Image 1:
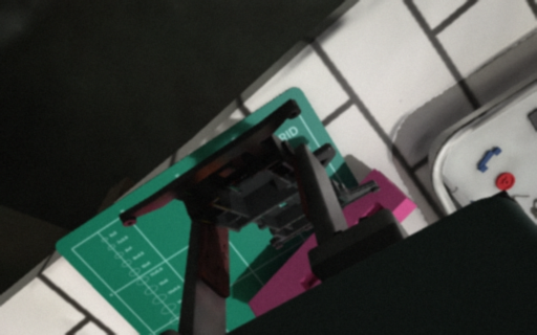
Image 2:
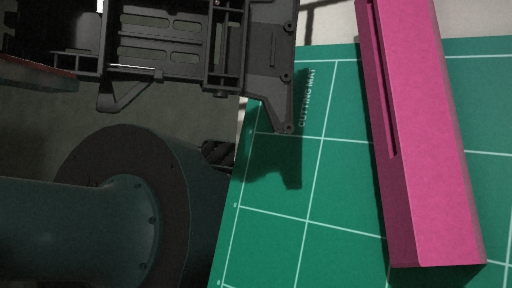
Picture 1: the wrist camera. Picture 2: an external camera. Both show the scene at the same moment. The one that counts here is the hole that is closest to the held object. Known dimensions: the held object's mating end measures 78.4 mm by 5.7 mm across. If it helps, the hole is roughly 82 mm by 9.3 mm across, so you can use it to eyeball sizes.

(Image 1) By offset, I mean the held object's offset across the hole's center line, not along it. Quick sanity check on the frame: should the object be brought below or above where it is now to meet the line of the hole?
Below
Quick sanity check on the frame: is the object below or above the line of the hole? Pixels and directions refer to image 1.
Above
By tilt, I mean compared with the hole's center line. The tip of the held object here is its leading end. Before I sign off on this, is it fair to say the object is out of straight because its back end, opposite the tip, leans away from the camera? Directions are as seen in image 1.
No
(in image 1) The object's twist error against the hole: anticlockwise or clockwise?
The twist error is clockwise.
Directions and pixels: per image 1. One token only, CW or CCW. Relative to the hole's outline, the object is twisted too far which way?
CW
